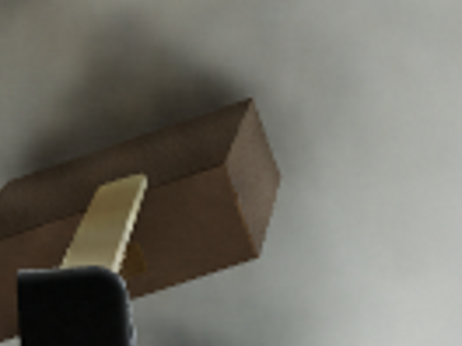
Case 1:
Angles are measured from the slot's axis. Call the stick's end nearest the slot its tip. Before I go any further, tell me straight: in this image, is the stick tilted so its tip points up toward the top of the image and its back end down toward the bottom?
No
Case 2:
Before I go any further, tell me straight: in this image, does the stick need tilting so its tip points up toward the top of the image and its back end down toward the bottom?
Yes
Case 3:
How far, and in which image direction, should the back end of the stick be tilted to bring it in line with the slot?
4° to the left
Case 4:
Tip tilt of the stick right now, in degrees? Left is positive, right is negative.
+4°
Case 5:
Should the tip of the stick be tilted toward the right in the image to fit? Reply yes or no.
yes
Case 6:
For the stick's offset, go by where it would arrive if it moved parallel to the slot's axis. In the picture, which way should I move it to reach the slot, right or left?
left
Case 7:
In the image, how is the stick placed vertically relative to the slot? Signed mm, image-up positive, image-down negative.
+12.6 mm
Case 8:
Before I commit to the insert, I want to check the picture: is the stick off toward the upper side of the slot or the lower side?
It's off toward the upper side in the picture.
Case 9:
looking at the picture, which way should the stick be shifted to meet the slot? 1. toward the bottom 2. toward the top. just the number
1
